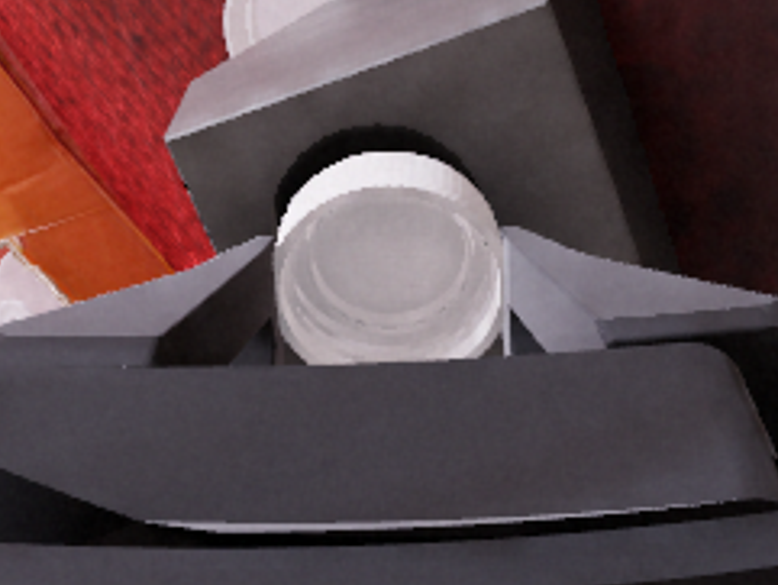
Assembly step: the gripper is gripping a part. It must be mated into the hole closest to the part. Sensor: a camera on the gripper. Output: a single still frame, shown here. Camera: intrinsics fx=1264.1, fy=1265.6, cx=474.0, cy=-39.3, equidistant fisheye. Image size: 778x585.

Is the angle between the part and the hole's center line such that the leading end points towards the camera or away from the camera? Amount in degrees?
6° towards
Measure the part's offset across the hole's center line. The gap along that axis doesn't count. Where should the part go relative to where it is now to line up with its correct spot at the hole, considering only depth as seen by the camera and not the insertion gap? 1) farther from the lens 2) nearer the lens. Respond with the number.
1
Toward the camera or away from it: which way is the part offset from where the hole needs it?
Toward
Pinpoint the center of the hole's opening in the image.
(378, 225)
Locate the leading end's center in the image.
(389, 245)
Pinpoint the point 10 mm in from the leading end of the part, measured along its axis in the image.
(389, 279)
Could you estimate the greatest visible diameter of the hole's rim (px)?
213
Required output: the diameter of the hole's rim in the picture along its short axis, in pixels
194
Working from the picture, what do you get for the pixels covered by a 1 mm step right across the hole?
6.2
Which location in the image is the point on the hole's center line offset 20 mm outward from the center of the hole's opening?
(378, 278)
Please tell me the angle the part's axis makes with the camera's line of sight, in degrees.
30
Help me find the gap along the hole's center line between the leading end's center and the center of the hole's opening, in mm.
12.8
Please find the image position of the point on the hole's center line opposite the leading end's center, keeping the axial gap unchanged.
(378, 258)
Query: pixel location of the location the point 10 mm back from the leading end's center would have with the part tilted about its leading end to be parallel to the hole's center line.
(389, 273)
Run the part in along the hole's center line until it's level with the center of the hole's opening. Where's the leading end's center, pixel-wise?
(388, 213)
